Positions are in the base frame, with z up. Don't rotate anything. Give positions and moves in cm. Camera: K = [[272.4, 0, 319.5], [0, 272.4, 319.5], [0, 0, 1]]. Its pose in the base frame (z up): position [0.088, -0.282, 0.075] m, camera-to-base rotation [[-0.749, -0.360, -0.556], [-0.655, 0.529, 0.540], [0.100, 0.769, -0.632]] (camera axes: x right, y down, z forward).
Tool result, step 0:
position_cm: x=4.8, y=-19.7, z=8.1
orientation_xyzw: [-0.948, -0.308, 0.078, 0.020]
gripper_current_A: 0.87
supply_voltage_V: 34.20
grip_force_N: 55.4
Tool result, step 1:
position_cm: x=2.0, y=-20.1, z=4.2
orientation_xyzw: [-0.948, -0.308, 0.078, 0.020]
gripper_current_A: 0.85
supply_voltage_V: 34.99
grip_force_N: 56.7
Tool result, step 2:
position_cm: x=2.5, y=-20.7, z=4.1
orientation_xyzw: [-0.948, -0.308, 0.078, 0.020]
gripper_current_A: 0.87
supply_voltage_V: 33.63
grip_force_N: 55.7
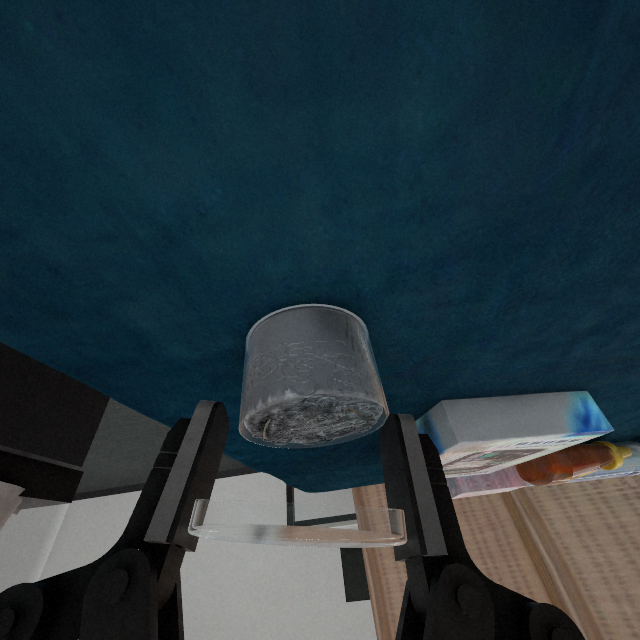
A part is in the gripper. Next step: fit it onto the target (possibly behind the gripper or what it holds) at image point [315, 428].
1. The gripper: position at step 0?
x=4.8, y=-19.7, z=8.1
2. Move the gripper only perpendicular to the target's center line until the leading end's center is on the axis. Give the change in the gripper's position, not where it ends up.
x=-1.2, y=0.4, z=0.0
